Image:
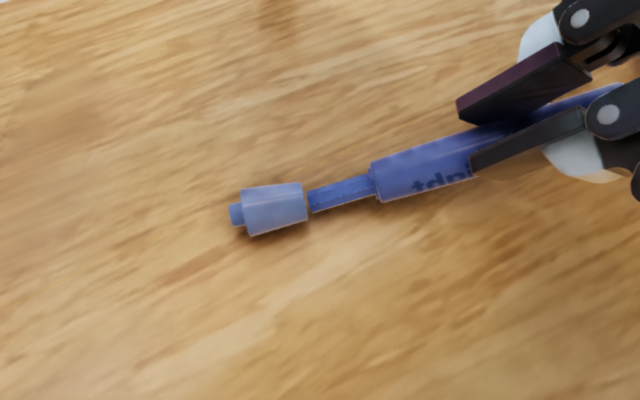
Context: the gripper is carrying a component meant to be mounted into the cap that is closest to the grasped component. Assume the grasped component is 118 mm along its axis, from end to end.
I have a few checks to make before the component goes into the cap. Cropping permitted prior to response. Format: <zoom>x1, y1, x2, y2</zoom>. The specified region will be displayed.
<zoom>260, 140, 380, 260</zoom>
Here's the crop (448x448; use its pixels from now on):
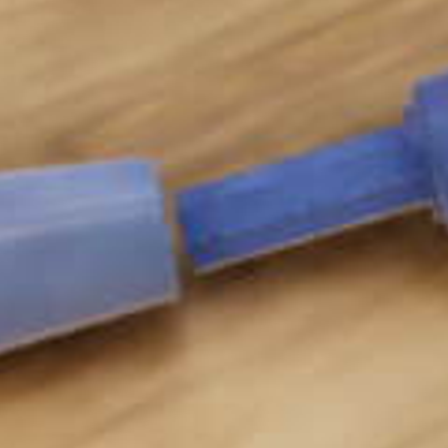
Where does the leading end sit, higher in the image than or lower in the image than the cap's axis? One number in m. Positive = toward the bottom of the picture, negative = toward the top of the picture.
0.0011
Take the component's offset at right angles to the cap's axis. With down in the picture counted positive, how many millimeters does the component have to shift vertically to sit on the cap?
-1.1 mm
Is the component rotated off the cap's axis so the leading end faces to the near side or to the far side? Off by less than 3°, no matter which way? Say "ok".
far side
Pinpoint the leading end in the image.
(186,233)
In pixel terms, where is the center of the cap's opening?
(165,226)
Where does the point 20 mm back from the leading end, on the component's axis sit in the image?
(370,177)
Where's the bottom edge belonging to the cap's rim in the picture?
(178,290)
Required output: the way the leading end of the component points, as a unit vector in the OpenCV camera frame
[-0.95, 0.29, 0.11]
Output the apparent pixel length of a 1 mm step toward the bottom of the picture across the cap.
9.8
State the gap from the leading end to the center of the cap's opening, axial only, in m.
0.0021 m
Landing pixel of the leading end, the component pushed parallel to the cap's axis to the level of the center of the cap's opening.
(166,237)
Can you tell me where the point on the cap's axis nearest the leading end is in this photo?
(185,222)
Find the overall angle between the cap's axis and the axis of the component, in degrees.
12°
